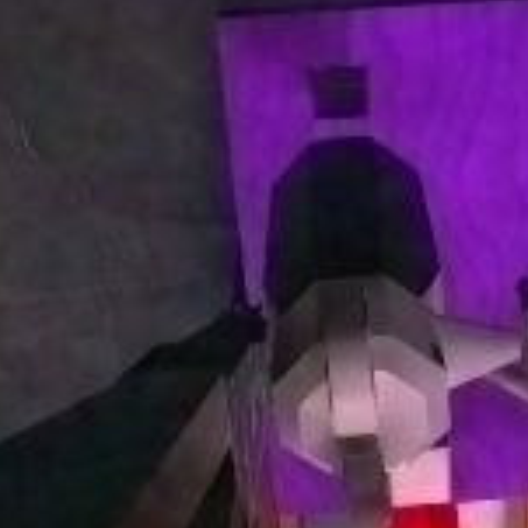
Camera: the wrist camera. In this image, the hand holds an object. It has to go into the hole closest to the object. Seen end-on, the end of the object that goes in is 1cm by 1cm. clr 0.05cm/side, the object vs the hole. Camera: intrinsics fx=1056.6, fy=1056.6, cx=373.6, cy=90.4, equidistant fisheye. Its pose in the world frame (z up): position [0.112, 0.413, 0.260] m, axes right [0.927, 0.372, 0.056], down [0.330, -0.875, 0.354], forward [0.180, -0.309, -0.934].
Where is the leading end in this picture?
(344, 152)

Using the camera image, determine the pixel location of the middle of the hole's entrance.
(340, 93)

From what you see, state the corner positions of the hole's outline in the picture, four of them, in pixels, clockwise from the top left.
(311, 68), (367, 64), (370, 117), (314, 120)

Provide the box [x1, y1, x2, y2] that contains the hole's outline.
[311, 64, 370, 120]

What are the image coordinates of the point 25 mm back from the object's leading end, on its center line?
(348, 208)

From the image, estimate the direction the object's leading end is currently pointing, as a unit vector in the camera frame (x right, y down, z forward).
[-0.05, -0.34, 0.94]

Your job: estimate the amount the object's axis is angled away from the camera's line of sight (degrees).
23

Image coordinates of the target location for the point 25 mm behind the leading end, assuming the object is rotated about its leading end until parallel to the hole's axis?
(348, 210)

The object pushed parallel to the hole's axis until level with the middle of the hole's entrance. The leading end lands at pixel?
(341, 120)

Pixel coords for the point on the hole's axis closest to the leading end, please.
(343, 123)

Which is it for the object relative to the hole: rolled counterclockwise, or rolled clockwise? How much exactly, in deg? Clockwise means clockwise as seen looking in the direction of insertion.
2° counterclockwise

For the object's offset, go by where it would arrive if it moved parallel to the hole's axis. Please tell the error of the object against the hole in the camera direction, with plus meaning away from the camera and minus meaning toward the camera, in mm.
+6.3 mm

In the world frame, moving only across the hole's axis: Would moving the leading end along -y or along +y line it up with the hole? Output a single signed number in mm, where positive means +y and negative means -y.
5.8

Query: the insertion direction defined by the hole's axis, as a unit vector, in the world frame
[0.00, 0.00, -1.00]

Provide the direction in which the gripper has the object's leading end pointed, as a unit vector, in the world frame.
[0.01, -0.01, -1.00]

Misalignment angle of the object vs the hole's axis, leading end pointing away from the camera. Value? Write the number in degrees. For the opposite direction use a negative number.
1

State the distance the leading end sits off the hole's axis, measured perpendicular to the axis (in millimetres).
6.3

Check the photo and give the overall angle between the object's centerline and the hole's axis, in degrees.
1
